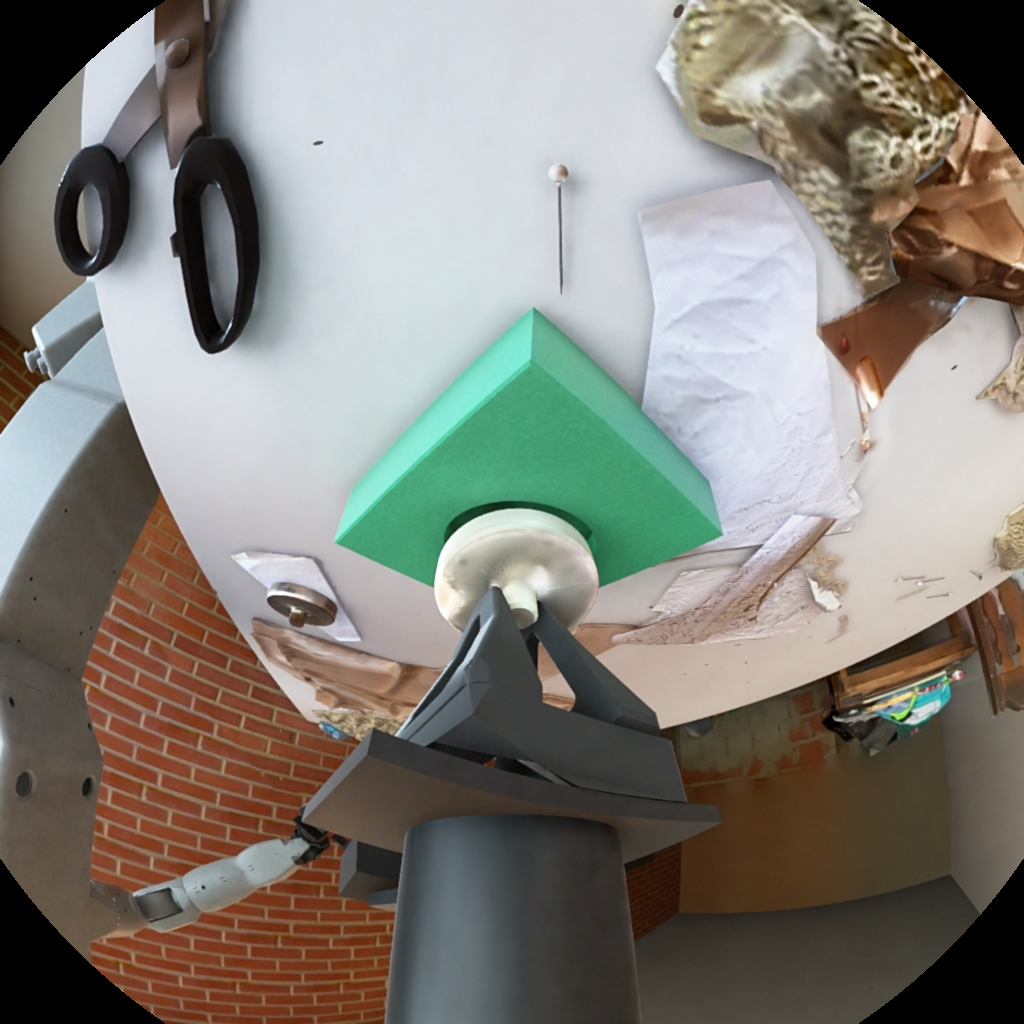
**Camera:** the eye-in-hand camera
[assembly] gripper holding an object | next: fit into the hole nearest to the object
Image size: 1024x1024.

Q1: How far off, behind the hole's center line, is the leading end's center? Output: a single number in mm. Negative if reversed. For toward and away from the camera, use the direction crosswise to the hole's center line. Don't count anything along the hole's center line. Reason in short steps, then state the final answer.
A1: Leading end at (516, 575), hole at (519, 548)
Gap along the axis ≈ 14.6 mm
Pushed straight in, it lands at (517, 547)
Its miss has a component of 0.9 px toward the viewer
Scale that way ≈ 1.14 px/mm
Offset = 0.9 / 1.14 = 0.8 mm
So: -0.8
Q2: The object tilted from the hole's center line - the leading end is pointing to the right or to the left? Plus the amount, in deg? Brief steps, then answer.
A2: Leading end at (516, 575)
20 mm back along its center line: (518, 605)
If it were straight, that would be at (513, 616)
The difference has a component of 4.0 px to the right
At about 2.43 px/mm, that's 4.0 / 2.43 = 1.6 mm
Its rear end leans asin(1.6 / 20) = 5° that way, so its leading end points to the left
So: 5° left
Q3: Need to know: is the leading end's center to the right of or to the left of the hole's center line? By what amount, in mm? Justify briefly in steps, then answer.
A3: Leading end at (516, 575), hole at (519, 548)
Gap along the axis ≈ 14.6 mm
Pushed straight in, it lands at (517, 547)
Its miss has a component of 1.6 px to the left
Scale that way ≈ 2.17 px/mm
Offset = 1.6 / 2.17 = 0.7 mm
So: 0.7 mm left
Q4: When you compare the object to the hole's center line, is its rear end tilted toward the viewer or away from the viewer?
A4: Toward
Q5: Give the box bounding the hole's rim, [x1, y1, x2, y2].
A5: [443, 500, 596, 583]
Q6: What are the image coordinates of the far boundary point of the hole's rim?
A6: (517, 582)
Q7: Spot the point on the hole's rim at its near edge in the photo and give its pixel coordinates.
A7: (522, 501)
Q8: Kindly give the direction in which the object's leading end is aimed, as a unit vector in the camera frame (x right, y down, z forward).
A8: [-0.03, -0.50, 0.86]
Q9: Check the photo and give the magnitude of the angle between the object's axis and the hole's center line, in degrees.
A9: 24
